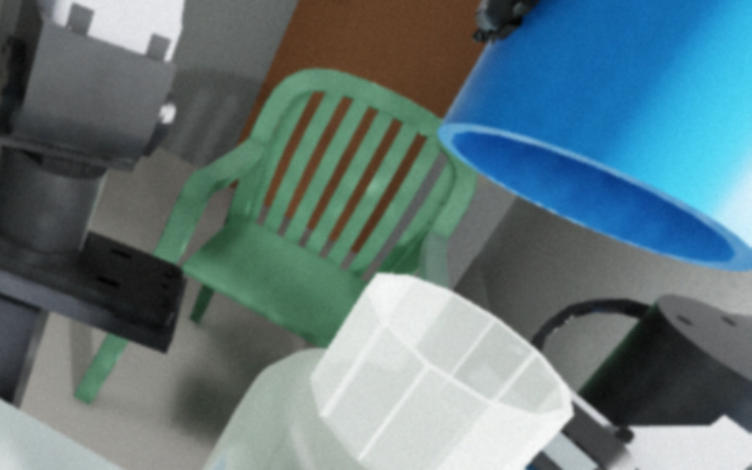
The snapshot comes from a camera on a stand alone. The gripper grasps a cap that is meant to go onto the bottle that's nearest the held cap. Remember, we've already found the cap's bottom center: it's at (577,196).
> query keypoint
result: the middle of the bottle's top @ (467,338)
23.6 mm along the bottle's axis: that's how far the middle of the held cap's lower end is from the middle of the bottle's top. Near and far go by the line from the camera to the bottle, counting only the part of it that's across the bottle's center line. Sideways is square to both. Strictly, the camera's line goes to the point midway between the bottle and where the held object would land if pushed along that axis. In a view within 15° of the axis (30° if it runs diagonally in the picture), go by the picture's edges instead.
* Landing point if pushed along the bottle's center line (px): (468,339)

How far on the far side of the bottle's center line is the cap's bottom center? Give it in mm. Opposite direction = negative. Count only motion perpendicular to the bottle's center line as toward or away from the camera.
0

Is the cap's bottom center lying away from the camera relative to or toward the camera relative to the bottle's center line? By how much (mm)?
0 mm

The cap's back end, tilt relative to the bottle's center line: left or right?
Left

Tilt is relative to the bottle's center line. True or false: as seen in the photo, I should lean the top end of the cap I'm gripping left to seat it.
False

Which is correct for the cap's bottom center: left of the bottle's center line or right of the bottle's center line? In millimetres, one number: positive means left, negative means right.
0

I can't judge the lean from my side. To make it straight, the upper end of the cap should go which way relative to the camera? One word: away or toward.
toward

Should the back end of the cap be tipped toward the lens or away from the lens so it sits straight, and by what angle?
Toward the lens, 16°
